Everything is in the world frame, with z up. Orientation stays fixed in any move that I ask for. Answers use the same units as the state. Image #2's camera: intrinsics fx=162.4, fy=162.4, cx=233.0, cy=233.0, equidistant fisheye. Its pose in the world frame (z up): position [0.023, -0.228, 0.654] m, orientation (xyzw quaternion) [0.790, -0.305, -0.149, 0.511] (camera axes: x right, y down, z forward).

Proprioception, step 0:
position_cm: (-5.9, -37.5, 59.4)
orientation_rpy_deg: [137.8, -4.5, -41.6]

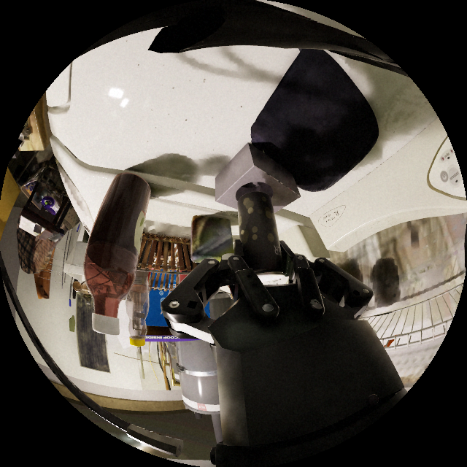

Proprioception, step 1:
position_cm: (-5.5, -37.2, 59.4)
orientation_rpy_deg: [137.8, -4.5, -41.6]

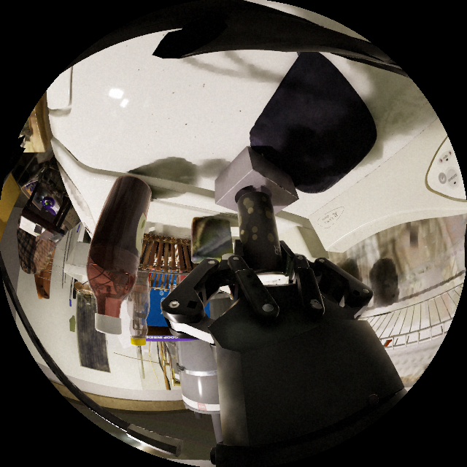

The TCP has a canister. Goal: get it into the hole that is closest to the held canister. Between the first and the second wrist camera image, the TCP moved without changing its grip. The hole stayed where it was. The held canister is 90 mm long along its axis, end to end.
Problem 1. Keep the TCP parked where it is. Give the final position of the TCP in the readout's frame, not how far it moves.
(-5.5, -37.2, 59.4)

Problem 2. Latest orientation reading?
[137.8, -4.5, -41.6]

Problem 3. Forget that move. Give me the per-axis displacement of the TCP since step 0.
(0.4, 0.3, 0.0)
